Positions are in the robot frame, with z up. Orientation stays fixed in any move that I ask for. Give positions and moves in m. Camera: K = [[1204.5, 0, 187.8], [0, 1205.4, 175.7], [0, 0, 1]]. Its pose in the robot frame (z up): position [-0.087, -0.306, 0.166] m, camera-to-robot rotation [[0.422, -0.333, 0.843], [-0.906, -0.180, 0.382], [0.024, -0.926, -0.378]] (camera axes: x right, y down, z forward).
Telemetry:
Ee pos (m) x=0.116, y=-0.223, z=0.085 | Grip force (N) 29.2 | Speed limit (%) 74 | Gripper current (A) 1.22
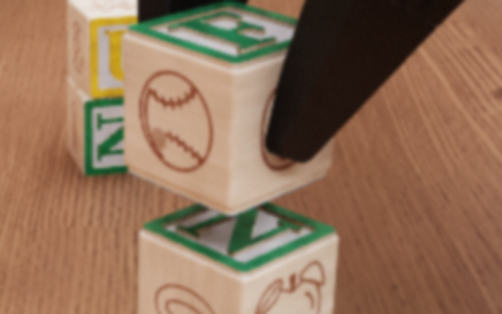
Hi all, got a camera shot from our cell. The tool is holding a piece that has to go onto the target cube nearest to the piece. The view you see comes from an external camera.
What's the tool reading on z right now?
0.085
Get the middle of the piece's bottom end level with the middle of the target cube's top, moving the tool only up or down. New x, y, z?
x=0.116, y=-0.223, z=0.072
